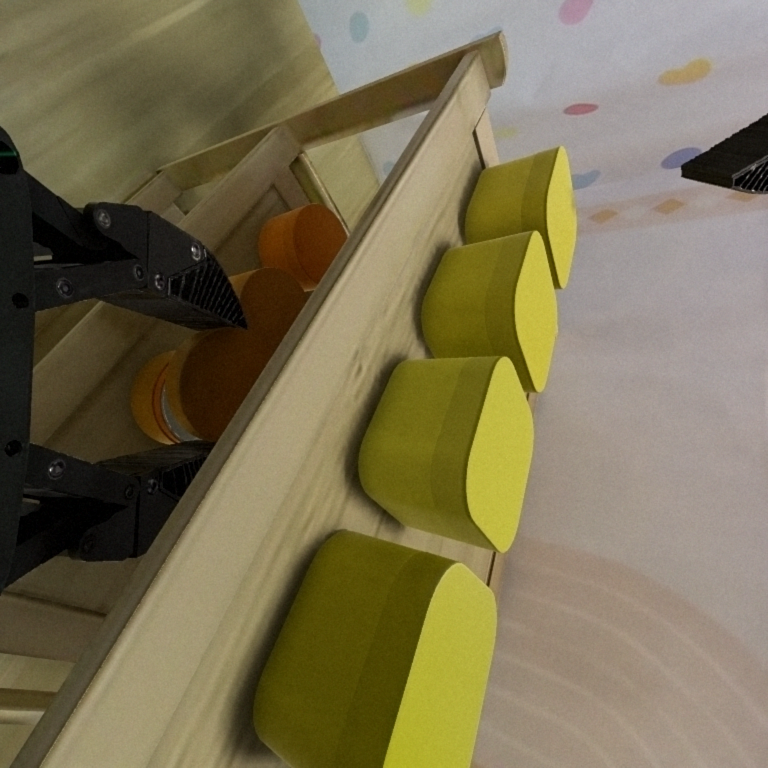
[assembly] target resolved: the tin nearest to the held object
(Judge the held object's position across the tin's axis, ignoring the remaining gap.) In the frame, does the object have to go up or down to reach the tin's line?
It has to go down in the frame.
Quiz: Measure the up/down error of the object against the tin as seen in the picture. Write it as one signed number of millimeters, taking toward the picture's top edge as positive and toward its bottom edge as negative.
+7.1 mm
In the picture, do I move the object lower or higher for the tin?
Move it lower in the picture.
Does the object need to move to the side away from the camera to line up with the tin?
Yes
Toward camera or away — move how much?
6.7 mm away from the camera.
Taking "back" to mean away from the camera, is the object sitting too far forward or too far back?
too far forward
